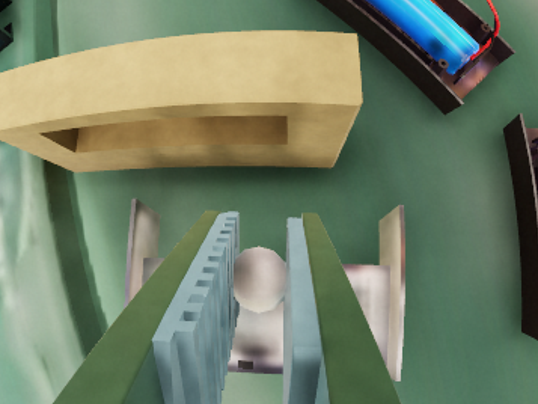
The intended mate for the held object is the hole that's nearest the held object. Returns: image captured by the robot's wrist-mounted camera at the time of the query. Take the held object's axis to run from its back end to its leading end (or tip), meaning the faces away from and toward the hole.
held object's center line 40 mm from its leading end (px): (261, 358)
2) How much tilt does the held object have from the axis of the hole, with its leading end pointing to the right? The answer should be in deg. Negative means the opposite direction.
1
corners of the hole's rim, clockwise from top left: (37, 133), (287, 115), (287, 144), (75, 153)
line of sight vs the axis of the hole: 70°
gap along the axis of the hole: 20.8 mm
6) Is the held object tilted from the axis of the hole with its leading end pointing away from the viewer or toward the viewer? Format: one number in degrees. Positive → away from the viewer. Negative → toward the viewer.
5
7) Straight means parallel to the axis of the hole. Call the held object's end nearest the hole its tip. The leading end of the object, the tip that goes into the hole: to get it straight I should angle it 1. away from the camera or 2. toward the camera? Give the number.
2
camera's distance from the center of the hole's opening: 10.7 cm
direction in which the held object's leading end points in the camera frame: [0.04, -0.99, 0.09]
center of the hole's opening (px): (160, 134)
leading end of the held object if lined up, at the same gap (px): (155, 205)
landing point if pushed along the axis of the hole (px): (269, 136)
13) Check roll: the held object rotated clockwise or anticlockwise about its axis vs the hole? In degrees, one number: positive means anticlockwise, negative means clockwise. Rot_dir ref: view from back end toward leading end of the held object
-1
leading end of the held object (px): (267, 208)
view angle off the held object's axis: 76°
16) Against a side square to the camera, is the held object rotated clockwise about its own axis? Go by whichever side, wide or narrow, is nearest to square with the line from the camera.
no
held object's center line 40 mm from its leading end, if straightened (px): (262, 355)
